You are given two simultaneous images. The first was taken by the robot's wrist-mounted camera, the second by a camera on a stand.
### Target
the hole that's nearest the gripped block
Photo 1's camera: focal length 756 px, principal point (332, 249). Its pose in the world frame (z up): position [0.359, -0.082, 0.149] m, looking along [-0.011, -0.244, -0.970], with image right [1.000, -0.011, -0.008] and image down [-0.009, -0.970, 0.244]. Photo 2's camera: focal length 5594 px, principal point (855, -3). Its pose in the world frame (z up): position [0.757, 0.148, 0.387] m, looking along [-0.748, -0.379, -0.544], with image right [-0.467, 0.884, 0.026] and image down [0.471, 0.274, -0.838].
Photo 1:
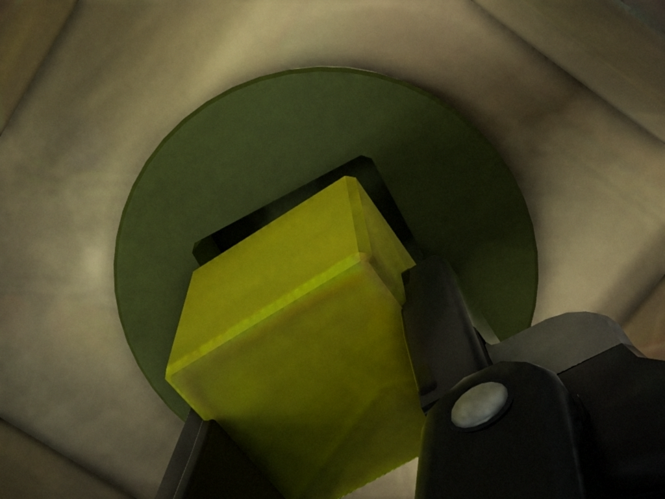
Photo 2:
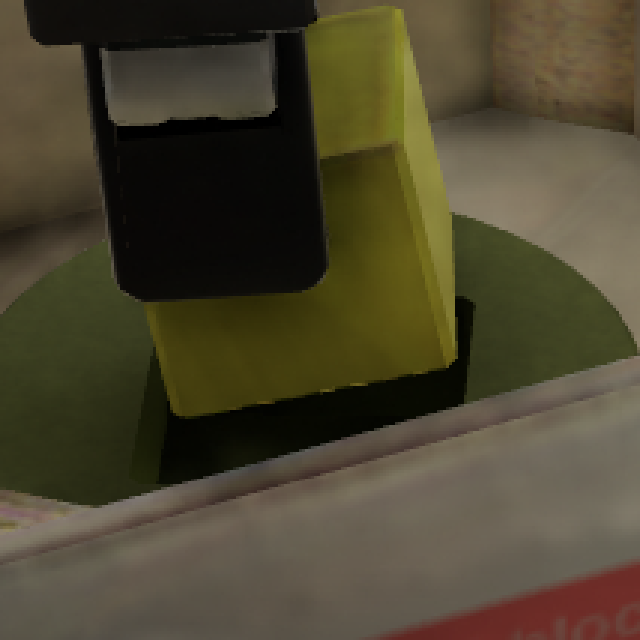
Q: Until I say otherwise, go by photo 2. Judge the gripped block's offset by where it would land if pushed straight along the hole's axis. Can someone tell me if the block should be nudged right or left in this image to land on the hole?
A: It should be nudged left.
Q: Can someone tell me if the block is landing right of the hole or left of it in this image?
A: It's landing right of it.
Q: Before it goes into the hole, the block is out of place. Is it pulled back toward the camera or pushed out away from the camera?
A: Pulled back
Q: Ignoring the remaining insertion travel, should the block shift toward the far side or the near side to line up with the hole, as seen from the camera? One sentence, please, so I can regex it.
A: It should shift toward the far side.
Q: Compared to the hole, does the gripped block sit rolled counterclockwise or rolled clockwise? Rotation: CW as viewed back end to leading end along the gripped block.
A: Counterclockwise
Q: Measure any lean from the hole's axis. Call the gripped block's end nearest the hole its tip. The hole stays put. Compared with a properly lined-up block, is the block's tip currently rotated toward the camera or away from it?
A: The tip is rotated 4° toward the camera.
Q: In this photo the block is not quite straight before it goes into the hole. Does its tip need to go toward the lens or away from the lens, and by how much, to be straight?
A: Away from the lens, 4°
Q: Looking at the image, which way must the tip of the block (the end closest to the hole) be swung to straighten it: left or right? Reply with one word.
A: left
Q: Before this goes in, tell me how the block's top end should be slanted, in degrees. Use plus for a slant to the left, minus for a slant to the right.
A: -11°
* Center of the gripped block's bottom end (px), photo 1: (322, 294)
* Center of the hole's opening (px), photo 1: (325, 286)
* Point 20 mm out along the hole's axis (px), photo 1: (323, 326)
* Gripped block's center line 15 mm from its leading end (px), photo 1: (326, 345)
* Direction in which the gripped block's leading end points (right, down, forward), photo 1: [-0.04, -0.43, 0.90]
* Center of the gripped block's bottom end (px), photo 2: (316, 319)
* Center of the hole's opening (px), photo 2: (305, 388)
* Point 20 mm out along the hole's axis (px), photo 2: (299, 236)
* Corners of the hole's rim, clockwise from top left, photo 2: (163, 289), (475, 297), (454, 492), (126, 484)
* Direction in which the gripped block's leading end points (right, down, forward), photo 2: [0.17, 0.85, 0.50]
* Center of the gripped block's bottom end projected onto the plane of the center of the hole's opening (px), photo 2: (319, 391)
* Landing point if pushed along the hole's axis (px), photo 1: (323, 277)
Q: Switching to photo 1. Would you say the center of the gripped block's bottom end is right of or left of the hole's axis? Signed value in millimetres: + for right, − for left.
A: 0
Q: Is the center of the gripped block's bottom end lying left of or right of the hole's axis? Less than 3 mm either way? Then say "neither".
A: neither
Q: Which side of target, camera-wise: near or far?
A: Near.
